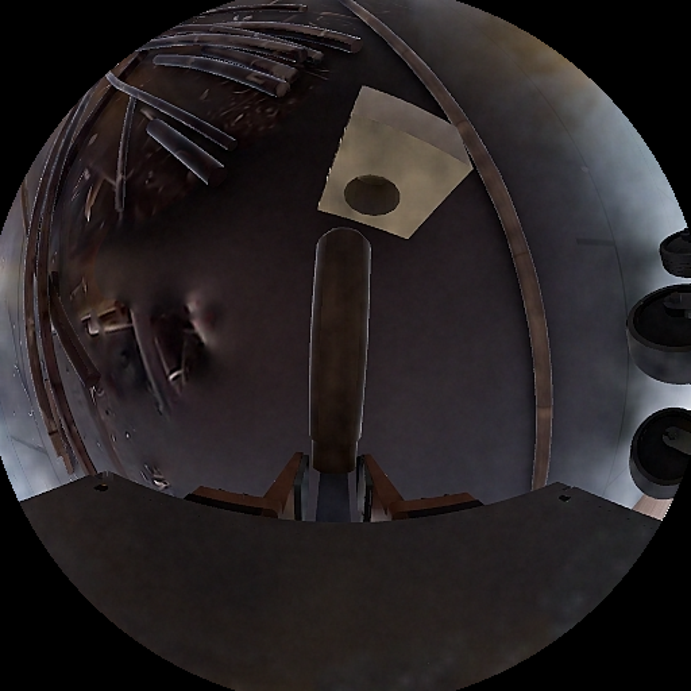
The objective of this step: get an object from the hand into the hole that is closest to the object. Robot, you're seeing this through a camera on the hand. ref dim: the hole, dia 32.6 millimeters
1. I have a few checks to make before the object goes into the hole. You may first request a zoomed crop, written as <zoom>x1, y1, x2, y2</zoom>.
<zoom>210, 120, 510, 420</zoom>
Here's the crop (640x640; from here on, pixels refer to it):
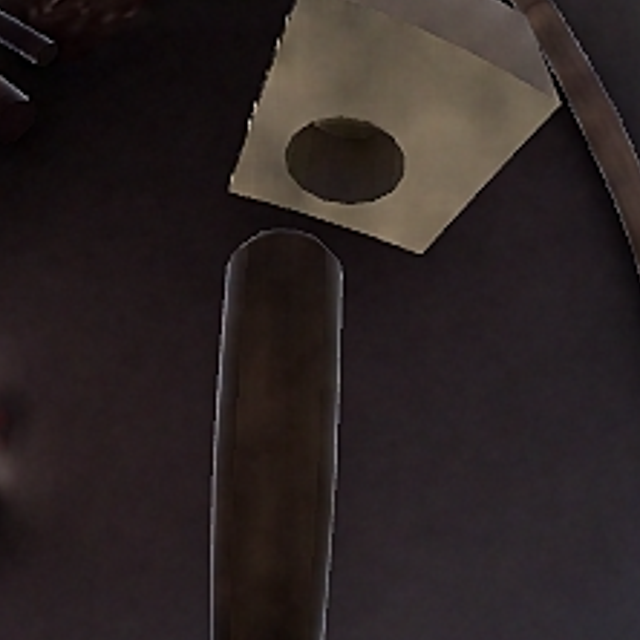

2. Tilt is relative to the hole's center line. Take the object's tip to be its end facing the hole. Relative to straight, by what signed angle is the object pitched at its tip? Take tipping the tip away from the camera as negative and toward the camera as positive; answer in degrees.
+7.9°

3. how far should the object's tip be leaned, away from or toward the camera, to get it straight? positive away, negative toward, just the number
+7.9°

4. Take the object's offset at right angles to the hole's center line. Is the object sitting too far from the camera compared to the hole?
Yes

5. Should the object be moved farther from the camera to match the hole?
No

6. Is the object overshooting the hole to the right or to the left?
left

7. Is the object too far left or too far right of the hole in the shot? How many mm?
Left, 11.5 mm

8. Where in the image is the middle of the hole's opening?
[344, 163]

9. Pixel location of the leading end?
[285, 249]

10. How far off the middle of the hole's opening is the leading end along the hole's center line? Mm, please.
25.1 mm

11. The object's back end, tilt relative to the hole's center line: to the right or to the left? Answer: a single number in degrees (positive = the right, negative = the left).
+6.0

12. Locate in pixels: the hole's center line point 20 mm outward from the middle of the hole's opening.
[338, 214]

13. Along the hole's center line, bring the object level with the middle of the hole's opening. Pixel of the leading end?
[298, 185]

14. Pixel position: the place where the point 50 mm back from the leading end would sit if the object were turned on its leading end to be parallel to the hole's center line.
[253, 428]

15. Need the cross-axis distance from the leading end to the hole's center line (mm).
16.0 mm

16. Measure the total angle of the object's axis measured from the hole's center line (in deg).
9.9°
